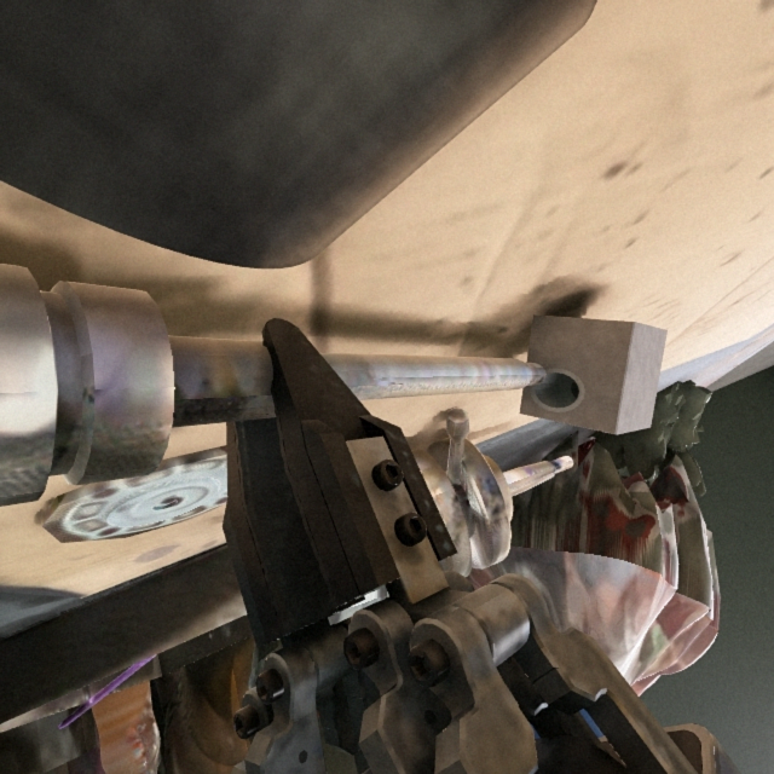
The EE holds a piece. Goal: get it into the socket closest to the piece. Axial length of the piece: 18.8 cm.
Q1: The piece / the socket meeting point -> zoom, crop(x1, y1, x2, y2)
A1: crop(460, 290, 620, 450)
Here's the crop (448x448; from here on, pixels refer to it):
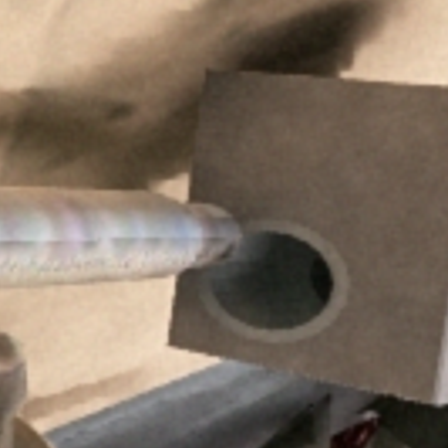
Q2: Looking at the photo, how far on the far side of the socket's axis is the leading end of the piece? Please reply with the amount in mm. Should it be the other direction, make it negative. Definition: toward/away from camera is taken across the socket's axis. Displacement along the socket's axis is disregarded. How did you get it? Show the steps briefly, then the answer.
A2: Leading end at (200, 234), socket at (269, 280)
Gap along the axis ≈ 3.6 mm
Pushed straight in, it lands at (212, 234)
Its miss has a component of 57.1 px away from the camera
Scale that way ≈ 6.52 px/mm
Offset = 57.1 / 6.52 = 8.8 mm
Answer: 8.8
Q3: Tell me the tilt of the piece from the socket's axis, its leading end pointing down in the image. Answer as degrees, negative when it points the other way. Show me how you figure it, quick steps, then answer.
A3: Leading end at (200, 234)
30 mm back along its center line: (92, 237)
If it were straight, that would be at (89, 232)
The difference has a component of 5.6 px down in the image
At about 7.79 px/mm, that's 5.6 / 7.79 = 0.7 mm
Its back end leans asin(0.7 / 30) = 1° that way, so its leading end points up in the image
Answer: -1
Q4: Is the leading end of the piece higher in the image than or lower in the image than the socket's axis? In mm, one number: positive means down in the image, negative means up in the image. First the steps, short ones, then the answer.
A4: Leading end at (200, 234), socket at (269, 280)
Gap along the axis ≈ 3.6 mm
Pushed straight in, it lands at (212, 234)
Its miss has a component of 46.2 px up in the image
Scale that way ≈ 6.96 px/mm
Offset = 46.2 / 6.96 = 6.6 mm
Answer: -6.6
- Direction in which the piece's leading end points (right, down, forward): [0.68, -0.03, 0.74]
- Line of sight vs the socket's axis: 25°
